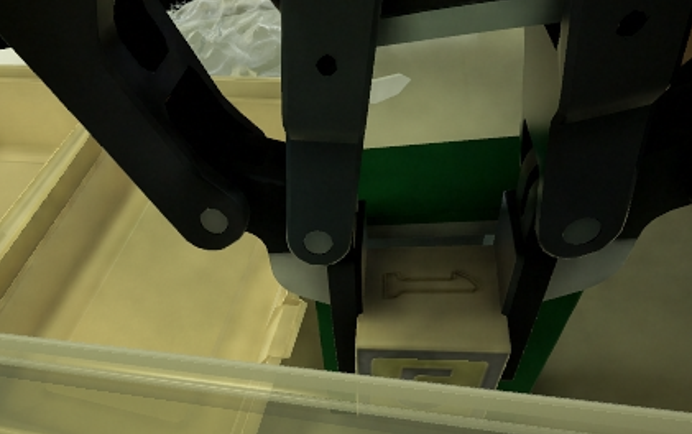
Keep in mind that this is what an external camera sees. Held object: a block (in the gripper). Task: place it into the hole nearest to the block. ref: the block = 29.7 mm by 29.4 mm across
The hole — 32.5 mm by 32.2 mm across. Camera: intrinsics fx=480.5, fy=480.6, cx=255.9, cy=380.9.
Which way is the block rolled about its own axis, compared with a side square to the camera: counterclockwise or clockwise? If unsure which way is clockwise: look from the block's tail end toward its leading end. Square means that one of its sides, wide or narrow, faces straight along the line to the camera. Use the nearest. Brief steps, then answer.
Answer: Across its leading end, its midline runs from (363, 290) to (484, 290)
Square to the camera, that would run from (363, 294) to (485, 286)
So it's rolled about 6° clockwise
Final answer: Clockwise
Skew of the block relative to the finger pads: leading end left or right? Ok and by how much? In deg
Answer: 0°
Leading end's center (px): (422, 290)
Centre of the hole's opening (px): (423, 286)
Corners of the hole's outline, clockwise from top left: (359, 239), (505, 234), (478, 326), (360, 325)
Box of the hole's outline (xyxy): [359, 234, 505, 326]
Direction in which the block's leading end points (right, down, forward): [0.18, -0.83, 0.53]
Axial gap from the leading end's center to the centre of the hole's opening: 3.1 mm
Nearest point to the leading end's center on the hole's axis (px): (423, 295)
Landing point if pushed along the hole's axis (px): (422, 281)
